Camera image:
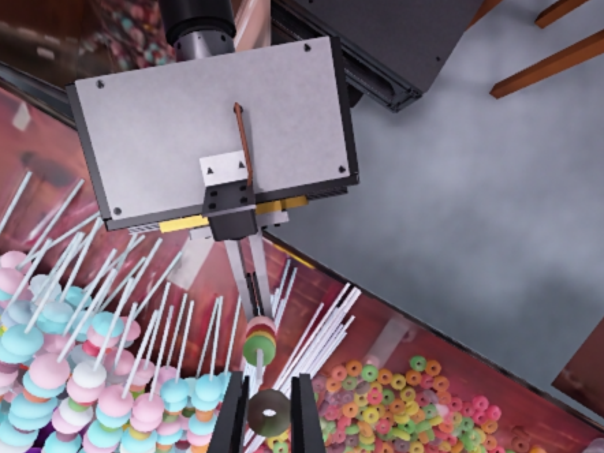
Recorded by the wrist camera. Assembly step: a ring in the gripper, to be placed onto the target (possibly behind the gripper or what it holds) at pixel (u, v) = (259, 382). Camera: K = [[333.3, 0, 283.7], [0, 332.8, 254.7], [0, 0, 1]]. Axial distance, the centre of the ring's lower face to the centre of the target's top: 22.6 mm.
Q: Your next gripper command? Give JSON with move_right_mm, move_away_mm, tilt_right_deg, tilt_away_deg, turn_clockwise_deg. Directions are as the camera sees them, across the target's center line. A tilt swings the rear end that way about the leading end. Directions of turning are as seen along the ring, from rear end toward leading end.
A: {"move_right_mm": -4.2, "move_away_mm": 2.6, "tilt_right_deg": 3, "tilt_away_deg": -1, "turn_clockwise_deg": 0}
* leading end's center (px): (269, 406)
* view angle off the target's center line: 30°
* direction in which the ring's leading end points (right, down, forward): [-0.01, -0.18, 0.98]
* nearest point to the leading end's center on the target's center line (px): (259, 413)
